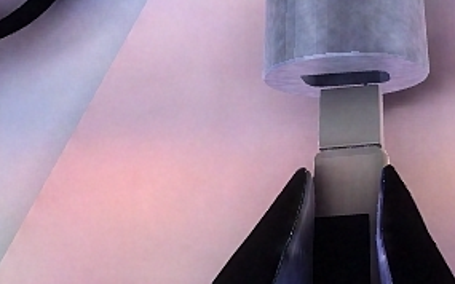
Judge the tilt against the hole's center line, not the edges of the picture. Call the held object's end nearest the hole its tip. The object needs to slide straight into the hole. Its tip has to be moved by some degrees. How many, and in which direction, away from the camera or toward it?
8 degrees, toward the camera.
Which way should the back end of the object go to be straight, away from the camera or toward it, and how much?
Away from the camera, 8 degrees.
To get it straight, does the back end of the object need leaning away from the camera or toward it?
Away from the camera
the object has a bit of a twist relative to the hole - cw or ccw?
ccw
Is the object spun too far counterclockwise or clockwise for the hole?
Counterclockwise
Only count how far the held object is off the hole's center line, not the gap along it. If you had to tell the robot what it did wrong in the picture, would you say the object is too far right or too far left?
I'd say it's too far right.
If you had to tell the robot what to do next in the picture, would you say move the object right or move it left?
I'd say move it left.
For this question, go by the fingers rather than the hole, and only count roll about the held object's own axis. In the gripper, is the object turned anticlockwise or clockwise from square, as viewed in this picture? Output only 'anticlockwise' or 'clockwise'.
anticlockwise
